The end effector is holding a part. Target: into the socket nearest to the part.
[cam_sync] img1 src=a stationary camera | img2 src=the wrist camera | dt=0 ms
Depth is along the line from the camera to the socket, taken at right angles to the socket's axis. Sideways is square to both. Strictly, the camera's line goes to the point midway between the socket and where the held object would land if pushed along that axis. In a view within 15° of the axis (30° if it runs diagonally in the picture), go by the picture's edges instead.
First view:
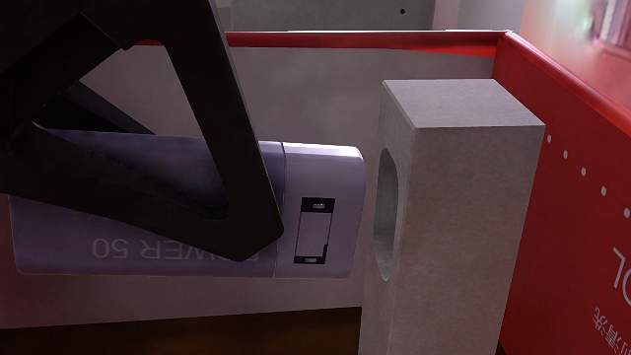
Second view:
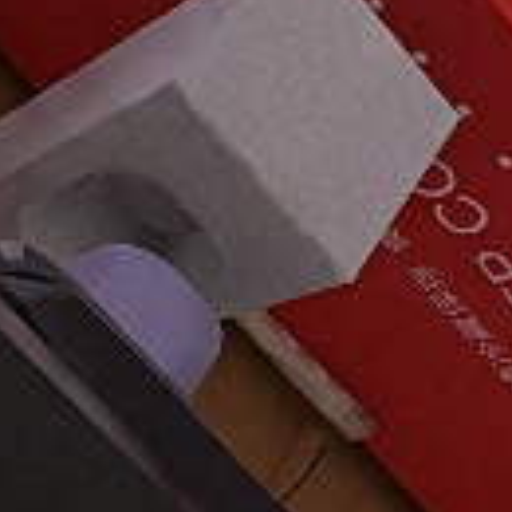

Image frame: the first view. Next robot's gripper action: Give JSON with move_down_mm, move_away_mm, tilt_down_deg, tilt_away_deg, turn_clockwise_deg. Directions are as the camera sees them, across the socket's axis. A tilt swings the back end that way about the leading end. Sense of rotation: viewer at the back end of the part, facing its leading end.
{"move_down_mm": 0.8, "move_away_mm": 6.2, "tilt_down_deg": 4, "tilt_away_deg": 4, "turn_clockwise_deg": 0}
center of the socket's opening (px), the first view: [384, 215]
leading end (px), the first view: [351, 213]
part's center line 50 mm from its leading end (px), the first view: [160, 206]
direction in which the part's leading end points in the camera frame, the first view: [0.98, 0.05, 0.19]
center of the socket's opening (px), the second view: [115, 245]
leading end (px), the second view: [112, 319]
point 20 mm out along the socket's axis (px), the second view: [33, 348]
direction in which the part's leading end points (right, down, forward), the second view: [0.46, -0.66, 0.60]
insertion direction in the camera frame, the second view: [0.52, -0.67, 0.53]
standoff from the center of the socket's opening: 10.6 mm
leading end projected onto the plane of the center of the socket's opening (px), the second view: [154, 265]
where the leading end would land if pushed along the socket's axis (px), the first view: [390, 212]
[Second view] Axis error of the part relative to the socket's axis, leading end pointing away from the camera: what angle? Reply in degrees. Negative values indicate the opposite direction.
5
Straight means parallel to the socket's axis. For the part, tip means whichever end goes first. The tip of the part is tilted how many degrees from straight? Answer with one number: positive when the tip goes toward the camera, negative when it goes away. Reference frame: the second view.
-5°
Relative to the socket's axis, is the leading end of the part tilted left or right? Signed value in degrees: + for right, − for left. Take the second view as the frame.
-2
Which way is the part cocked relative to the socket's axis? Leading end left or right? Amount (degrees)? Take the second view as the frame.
left, 2°
